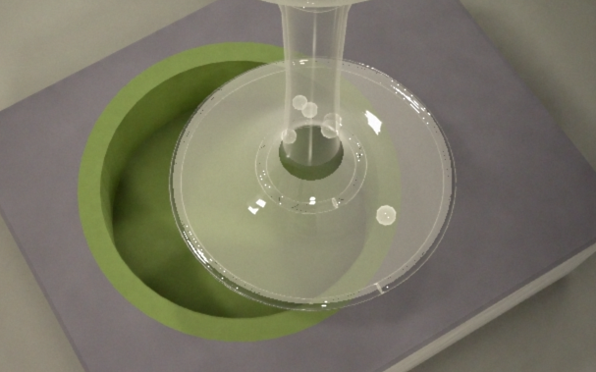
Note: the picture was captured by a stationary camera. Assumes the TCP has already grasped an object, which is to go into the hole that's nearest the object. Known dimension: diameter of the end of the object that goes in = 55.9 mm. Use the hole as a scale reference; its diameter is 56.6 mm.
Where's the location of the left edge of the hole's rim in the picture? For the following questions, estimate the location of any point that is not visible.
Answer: (101, 169)
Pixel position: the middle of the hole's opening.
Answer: (239, 182)
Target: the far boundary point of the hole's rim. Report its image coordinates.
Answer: (253, 61)
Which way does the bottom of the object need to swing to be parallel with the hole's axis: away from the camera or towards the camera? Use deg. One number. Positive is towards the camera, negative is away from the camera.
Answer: -4
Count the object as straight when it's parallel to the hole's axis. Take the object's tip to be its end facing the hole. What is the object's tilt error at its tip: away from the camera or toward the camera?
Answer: The tip is off by 4° toward the camera.
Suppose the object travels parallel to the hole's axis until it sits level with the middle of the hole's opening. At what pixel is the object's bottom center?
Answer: (309, 188)
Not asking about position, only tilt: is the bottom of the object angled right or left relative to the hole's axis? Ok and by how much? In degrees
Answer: 5 degrees right
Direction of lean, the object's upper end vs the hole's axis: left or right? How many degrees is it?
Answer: 5 degrees left
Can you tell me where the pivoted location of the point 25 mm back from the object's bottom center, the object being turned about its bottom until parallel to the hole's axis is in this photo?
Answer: (322, 122)
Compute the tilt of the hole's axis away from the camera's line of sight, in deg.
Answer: 23
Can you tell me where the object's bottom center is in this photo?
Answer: (311, 179)
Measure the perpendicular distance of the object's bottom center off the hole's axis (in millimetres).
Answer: 14
